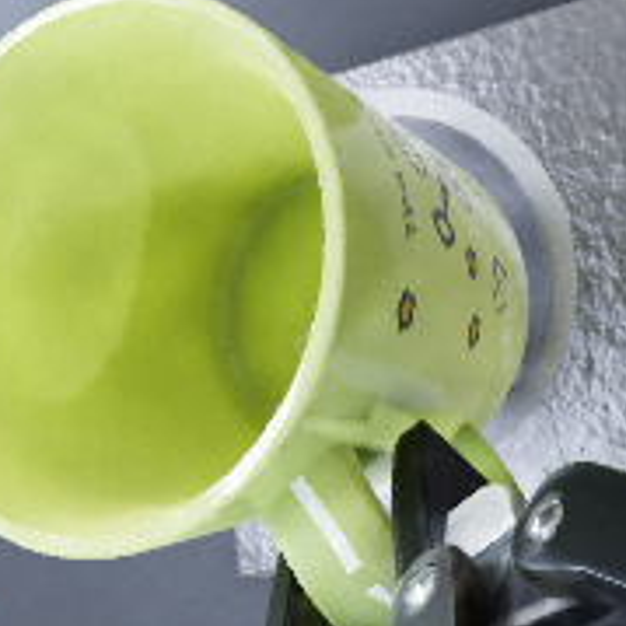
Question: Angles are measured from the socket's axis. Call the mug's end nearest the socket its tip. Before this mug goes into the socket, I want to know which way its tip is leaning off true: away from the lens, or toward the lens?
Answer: Away from the lens

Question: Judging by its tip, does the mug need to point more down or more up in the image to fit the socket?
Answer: up

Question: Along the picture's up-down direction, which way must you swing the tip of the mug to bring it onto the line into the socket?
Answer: Upward

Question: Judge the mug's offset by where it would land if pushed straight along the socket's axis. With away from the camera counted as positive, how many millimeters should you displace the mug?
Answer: -2 mm

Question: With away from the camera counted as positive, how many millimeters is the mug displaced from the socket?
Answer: 2 mm

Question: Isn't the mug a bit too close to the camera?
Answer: No

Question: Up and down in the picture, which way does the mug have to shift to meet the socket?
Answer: Up
